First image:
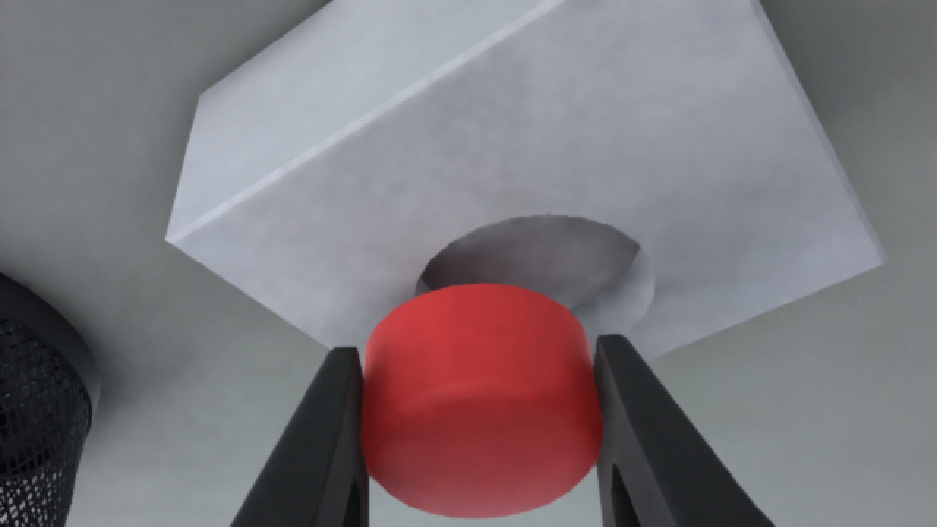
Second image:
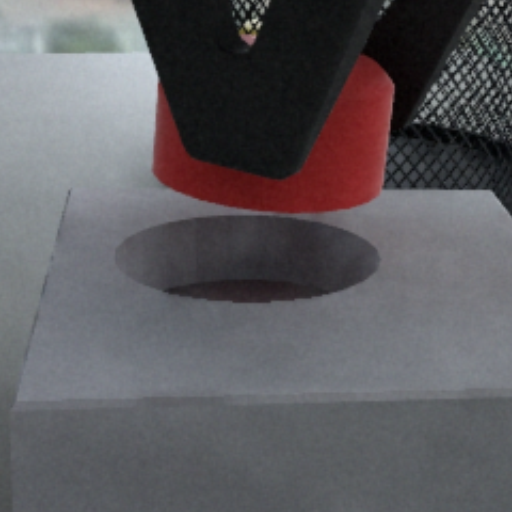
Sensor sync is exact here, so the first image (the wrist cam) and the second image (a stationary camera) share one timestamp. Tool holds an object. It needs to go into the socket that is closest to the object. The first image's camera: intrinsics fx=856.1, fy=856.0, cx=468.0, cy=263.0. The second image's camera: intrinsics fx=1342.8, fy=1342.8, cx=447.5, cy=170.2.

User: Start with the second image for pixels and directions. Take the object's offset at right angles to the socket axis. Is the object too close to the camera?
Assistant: No.
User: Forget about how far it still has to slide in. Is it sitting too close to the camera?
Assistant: No
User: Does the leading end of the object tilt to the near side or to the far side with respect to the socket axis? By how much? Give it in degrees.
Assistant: far side, 1.4°
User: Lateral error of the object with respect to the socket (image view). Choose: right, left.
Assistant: Right
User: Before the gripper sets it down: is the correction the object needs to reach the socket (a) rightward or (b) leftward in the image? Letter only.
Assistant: b
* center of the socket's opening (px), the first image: (534, 299)
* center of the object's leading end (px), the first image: (476, 361)
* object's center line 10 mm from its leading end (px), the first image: (480, 423)
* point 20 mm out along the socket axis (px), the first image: (551, 425)
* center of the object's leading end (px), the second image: (268, 175)
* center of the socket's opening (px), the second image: (249, 254)
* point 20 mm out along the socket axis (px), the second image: (252, 101)
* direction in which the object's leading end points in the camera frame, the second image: [-0.13, 0.95, 0.28]
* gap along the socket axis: 8.2 mm
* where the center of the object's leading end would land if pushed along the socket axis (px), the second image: (267, 233)
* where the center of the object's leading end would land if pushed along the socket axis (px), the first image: (473, 313)
